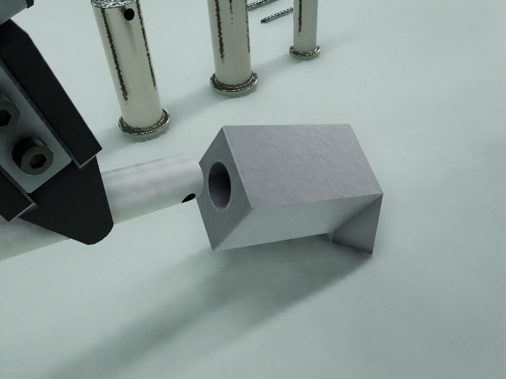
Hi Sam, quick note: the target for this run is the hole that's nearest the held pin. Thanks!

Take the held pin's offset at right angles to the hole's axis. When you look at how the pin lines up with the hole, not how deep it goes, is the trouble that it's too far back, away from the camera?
No
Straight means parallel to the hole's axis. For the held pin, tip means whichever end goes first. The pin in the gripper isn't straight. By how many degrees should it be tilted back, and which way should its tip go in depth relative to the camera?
12°, tip toward the camera
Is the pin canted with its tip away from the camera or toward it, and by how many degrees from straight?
Tip away from the camera, 12°
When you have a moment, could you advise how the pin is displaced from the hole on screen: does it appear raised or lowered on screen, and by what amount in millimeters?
Raised, 3.4 mm
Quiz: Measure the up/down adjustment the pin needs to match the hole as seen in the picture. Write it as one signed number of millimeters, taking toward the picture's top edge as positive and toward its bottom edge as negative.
-3.4 mm
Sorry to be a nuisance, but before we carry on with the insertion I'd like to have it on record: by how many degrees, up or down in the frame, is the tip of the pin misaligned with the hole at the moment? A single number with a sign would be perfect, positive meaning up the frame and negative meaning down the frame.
+9°
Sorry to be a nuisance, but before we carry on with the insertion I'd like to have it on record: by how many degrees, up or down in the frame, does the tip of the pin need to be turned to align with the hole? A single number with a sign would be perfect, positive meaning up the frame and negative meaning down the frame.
-9°
